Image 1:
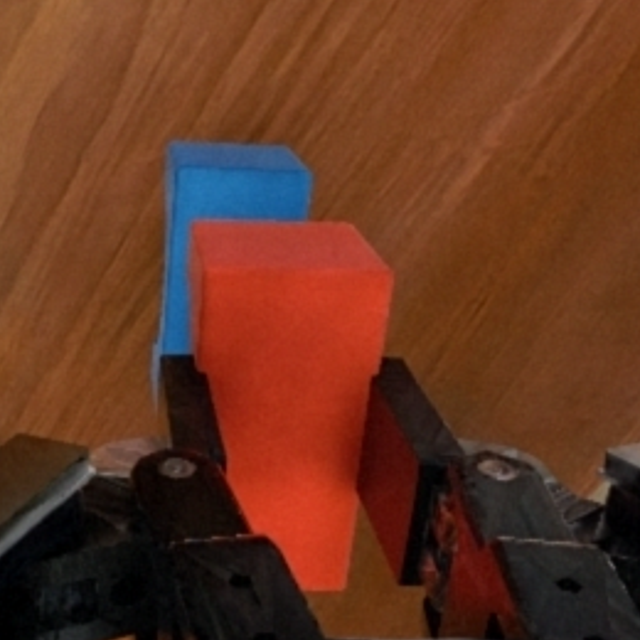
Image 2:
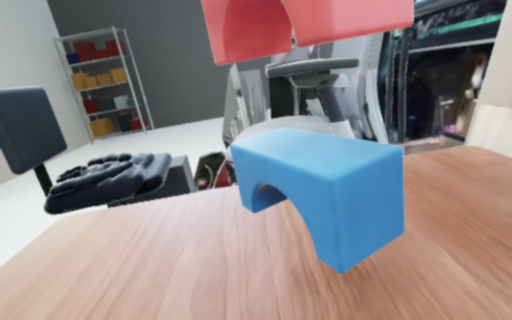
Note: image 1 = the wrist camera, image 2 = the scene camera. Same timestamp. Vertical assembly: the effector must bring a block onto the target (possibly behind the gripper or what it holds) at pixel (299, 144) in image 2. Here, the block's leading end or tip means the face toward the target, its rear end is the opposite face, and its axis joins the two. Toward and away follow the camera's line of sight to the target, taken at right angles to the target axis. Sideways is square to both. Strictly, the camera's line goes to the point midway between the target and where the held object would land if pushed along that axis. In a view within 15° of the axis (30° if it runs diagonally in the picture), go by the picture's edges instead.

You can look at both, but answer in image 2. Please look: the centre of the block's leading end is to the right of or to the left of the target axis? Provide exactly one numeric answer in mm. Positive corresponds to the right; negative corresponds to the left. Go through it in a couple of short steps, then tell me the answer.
Leading end at (294, 50), target at (299, 144)
Gap along the axis ≈ 31.0 mm
Pushed straight on, it lands at (306, 144)
Its miss has a component of 6.8 px to the right
Scale that way ≈ 2.91 px/mm
Offset = 6.8 / 2.91 = 2.3 mm
Answer: 2.3
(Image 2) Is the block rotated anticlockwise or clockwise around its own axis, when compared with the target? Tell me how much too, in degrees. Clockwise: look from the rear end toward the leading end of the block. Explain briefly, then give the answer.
Across its leading end, its midline runs from (255, 57) to (328, 43)
Matched to the target, that would run from (254, 57) to (329, 43)
So it's rolled about 1° anticlockwise
Answer: 1° anticlockwise
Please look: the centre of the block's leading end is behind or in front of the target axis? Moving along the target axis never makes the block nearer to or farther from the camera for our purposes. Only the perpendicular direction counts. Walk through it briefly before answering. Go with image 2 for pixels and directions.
Image 2: leading end at (294, 50), target at (299, 144)
Image 1: leading end at (256, 373), target at (231, 307)
Let g be the gap along the axis, d the offset away from image 2's camera, and s the offset to the right in image 2
s ≈ 2.3 mm
In image 2 it looks 29.4 mm out along the axis: 0.96 g + 0.28 d = 29.4
In image 1 it looks 0.2 mm across the axis (right is positive): 0.88 d + 0.48 s = 0.2
Solving: g = 30.9 mm, d = -1.0 mm
Answer: in front
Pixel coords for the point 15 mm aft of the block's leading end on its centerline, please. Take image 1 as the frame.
(267, 406)
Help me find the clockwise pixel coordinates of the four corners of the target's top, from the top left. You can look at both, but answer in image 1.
(175, 166), (315, 171), (280, 431), (157, 427)
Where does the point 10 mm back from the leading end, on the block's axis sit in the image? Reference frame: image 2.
(289, 15)
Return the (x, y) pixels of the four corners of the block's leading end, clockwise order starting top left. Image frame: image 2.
(214, 66), (331, 41), (416, 25), (277, 54)
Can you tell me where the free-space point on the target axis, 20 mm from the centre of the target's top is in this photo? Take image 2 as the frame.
(292, 86)
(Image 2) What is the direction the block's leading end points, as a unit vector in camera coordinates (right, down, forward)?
[0.18, 0.93, 0.32]
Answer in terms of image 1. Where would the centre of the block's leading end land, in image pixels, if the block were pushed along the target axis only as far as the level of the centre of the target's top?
(235, 317)
